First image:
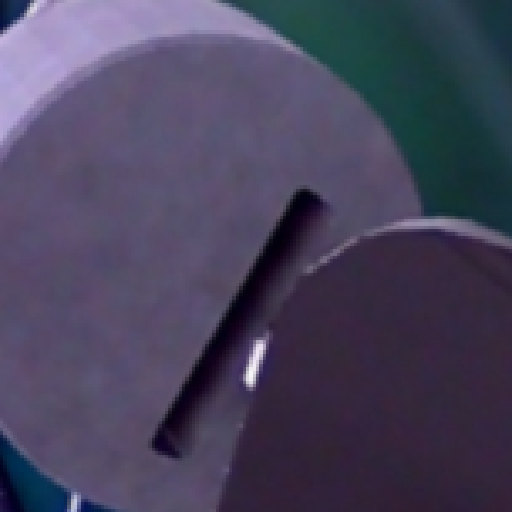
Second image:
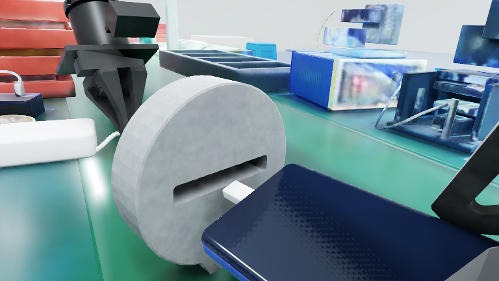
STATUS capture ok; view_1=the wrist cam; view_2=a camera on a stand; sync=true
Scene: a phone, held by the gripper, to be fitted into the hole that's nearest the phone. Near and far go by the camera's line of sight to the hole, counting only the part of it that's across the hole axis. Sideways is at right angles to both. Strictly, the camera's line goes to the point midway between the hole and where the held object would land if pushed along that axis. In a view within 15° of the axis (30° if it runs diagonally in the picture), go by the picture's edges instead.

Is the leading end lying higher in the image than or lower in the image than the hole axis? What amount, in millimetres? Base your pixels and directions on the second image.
Lower, 4.5 mm
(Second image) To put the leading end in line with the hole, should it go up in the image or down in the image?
Up
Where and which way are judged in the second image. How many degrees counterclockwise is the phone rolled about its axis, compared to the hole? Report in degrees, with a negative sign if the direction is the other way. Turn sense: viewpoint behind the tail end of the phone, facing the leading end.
15
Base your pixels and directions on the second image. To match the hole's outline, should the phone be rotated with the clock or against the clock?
with
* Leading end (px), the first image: (259, 360)
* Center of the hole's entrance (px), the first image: (237, 336)
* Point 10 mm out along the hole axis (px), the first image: (257, 359)
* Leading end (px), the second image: (229, 188)
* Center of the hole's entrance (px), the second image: (226, 177)
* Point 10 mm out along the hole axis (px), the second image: (237, 183)
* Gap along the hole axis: 4.8 mm
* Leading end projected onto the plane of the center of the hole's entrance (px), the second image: (224, 185)
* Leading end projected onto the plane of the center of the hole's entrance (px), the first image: (250, 350)
